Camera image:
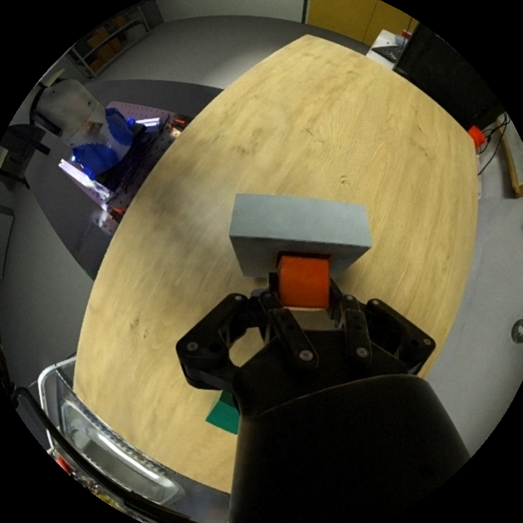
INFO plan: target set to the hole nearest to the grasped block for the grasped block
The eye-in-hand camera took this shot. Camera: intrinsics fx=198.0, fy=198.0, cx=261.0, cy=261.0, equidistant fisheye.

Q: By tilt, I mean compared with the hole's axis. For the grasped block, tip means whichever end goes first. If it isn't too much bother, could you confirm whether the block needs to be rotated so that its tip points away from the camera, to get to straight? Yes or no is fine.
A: Yes
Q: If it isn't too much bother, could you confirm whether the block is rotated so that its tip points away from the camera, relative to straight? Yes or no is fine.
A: No
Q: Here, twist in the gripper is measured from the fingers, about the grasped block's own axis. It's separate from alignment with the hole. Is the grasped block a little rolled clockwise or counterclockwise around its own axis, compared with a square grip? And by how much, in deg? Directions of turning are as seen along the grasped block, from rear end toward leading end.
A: 0°
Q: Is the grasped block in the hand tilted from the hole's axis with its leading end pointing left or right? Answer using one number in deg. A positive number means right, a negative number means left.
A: +1
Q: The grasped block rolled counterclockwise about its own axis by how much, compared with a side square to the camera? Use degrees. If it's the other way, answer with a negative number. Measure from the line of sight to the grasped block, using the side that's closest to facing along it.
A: -12
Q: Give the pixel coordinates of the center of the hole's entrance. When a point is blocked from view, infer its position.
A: (301, 262)
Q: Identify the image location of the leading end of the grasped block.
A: (301, 263)
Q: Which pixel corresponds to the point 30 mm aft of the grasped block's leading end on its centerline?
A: (299, 298)
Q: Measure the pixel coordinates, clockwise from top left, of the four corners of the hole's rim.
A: (278, 250), (332, 254), (318, 271), (275, 268)
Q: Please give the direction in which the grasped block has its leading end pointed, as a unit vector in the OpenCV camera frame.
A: [0.09, -0.96, 0.28]
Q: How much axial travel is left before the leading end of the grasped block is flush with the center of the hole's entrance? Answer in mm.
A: 1.3 mm
